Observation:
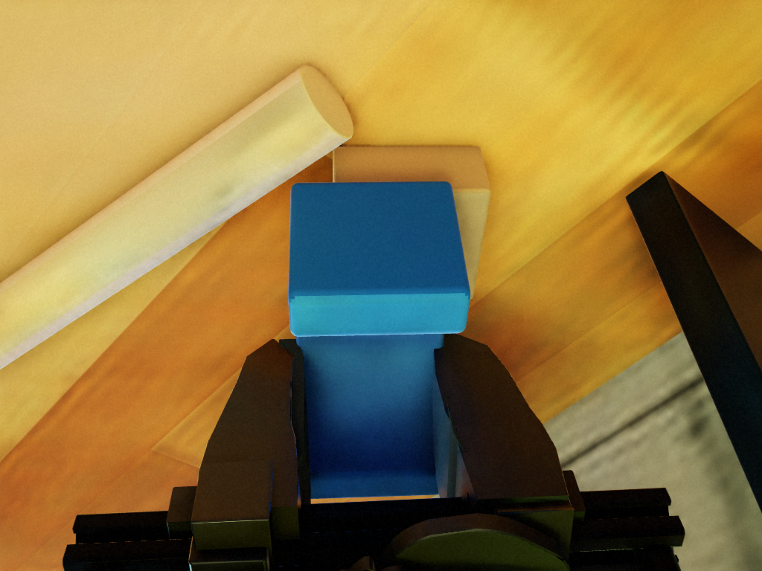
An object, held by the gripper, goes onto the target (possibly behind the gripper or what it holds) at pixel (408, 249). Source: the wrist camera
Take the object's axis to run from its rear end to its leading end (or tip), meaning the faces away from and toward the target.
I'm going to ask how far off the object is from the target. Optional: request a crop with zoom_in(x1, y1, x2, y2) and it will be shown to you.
zoom_in(190, 140, 570, 520)
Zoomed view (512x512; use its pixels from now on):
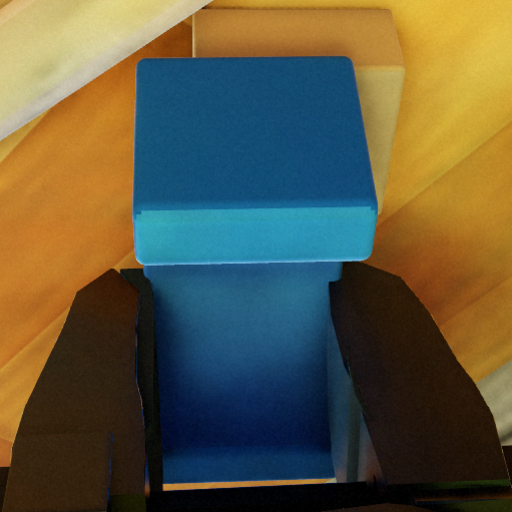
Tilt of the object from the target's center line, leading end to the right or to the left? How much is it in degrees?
0°
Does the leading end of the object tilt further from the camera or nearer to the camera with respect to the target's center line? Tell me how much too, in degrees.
0°
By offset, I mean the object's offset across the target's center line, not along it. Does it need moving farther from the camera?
No.
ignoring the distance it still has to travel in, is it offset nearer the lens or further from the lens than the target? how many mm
further from the lens, 9.9 mm
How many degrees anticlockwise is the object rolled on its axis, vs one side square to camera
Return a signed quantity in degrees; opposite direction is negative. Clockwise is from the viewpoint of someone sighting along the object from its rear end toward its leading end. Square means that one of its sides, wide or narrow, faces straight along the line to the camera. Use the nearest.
-4
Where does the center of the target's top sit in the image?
(294, 147)
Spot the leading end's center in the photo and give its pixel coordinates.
(240, 208)
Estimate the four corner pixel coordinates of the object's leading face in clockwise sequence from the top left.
(135, 52), (352, 50), (321, 330), (150, 335)
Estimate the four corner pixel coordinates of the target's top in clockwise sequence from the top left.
(193, 68), (405, 65), (383, 216), (195, 221)
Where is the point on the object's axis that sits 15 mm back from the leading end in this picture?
(245, 284)
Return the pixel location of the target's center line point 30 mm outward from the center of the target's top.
(314, 305)
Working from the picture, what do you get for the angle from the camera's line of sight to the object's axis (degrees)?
46
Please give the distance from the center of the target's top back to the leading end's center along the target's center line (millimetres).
1.7
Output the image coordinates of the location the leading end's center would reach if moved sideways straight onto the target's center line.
(295, 155)
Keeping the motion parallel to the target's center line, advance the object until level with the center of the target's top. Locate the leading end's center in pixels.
(239, 200)
